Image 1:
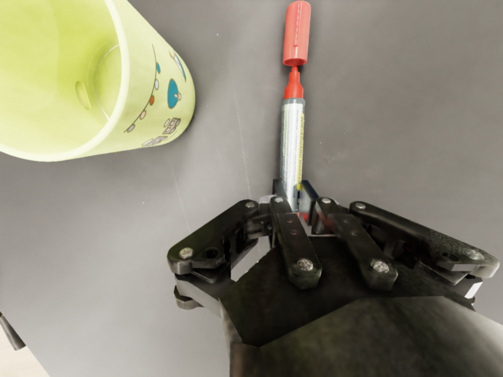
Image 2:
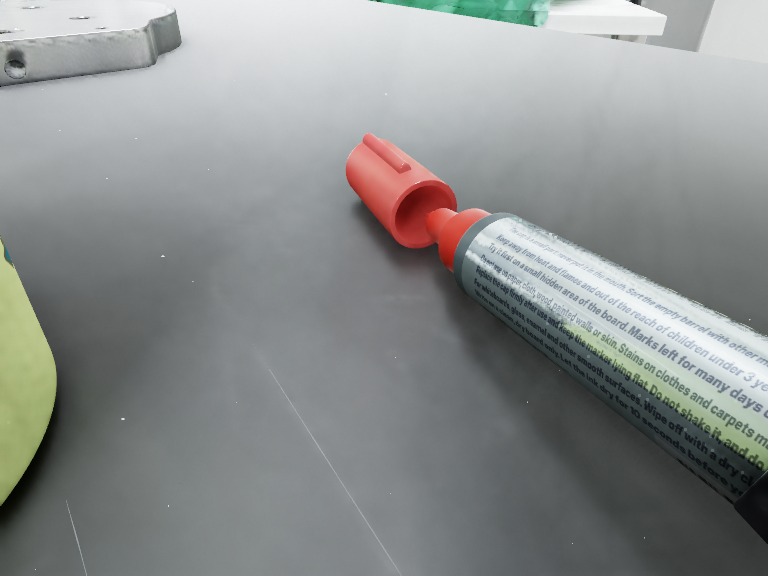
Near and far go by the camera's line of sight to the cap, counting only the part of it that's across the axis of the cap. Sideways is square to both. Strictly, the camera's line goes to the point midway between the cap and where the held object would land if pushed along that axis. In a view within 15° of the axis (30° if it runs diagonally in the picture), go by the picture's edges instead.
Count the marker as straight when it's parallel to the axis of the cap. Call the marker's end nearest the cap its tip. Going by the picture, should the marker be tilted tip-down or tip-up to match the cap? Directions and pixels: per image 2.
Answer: tip-up

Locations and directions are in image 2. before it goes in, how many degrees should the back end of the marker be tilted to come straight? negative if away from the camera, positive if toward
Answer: -5°

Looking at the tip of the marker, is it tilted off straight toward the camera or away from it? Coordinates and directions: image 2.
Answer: Away

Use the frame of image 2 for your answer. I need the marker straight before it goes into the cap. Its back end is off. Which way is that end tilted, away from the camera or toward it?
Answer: Toward the camera.
